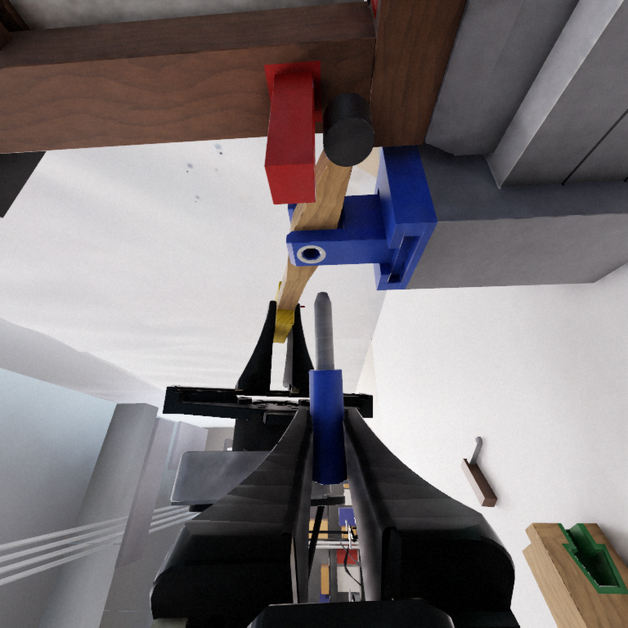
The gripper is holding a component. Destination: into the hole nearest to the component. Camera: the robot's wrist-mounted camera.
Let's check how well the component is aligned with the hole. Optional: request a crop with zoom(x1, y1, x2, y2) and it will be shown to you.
zoom(230, 190, 410, 370)
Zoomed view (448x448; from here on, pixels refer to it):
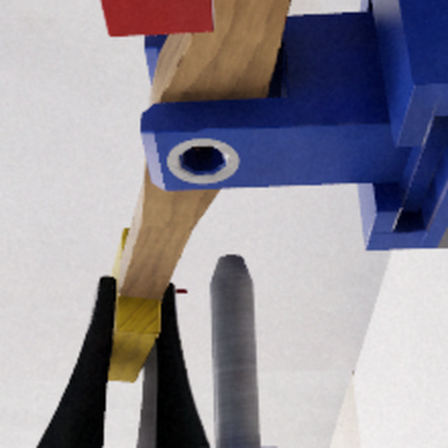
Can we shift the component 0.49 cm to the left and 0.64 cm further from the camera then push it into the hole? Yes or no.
No. Swing the component's back end 15° nearer to the camera, pivoting on its leading end. Then make that move, and push it straight in.
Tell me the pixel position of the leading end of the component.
(230, 257)
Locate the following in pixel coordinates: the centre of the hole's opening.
(202, 161)
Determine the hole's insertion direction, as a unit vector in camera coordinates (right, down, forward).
[-0.02, -0.91, 0.42]
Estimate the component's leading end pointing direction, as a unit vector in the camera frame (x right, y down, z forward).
[-0.03, -0.98, 0.17]
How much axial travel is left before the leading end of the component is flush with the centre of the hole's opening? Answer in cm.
2.65 cm
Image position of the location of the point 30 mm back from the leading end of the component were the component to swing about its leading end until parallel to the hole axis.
(236, 417)
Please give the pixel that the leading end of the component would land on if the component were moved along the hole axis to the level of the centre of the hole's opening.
(226, 141)
